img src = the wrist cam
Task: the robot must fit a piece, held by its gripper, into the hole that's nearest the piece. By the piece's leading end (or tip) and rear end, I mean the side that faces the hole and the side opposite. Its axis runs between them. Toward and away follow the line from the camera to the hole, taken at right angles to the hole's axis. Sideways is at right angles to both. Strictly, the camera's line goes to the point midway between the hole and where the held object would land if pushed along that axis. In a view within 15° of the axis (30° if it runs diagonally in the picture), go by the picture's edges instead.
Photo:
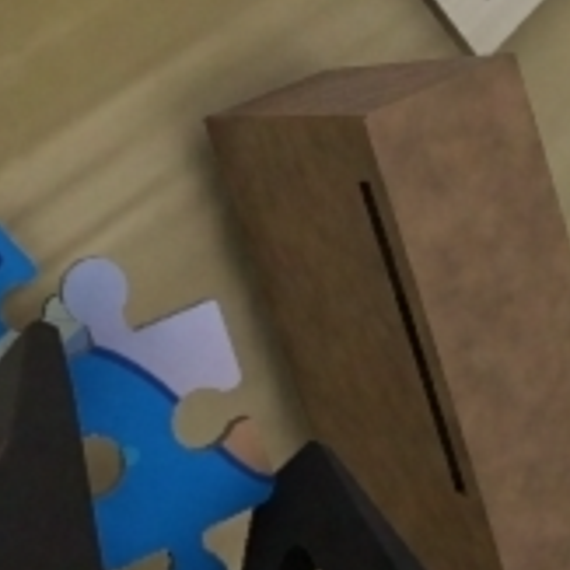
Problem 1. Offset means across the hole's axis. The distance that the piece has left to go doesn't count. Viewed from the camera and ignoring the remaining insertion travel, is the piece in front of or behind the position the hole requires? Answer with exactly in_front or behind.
in_front
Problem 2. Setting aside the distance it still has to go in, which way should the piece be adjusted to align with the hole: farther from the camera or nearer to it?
Farther
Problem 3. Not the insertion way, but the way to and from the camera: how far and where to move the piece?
10.2 mm farther from the camera
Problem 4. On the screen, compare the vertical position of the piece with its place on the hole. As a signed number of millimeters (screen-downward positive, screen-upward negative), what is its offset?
-4.1 mm
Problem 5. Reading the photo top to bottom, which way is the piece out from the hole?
Toward the top
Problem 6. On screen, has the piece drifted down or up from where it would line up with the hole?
Up
